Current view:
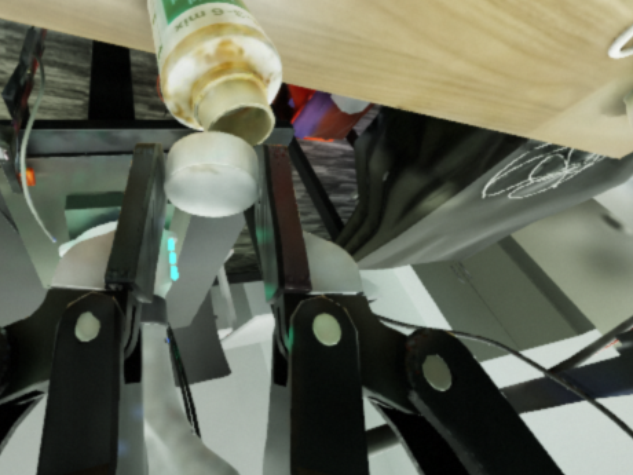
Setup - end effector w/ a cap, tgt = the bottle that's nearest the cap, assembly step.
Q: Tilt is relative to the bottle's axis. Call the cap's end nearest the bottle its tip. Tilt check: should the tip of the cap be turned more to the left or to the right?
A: left
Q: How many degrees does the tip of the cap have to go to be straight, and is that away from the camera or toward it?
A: 5°, toward the camera
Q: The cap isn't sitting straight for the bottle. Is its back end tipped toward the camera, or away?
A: Toward
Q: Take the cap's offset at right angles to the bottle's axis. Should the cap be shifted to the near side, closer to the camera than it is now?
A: Yes
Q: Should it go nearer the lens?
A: Yes
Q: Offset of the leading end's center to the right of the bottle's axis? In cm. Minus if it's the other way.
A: -1.12
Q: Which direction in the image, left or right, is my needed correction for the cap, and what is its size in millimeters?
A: Right, 11.2 mm
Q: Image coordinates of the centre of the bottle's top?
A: [241, 130]
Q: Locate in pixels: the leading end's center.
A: [212, 161]
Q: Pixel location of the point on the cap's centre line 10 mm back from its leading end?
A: [211, 190]
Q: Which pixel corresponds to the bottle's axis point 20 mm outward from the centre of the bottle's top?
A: [263, 185]
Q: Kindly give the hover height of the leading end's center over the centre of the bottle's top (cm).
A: 0.44
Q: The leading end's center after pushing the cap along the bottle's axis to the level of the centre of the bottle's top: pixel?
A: [209, 150]
